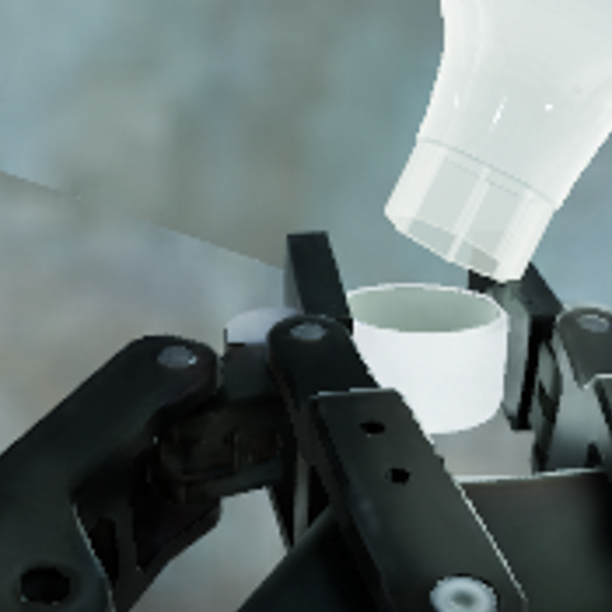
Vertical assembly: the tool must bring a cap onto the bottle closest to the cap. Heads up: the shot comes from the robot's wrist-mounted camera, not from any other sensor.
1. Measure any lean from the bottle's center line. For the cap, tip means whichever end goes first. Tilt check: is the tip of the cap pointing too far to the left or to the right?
left
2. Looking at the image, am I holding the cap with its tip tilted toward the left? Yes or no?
Yes
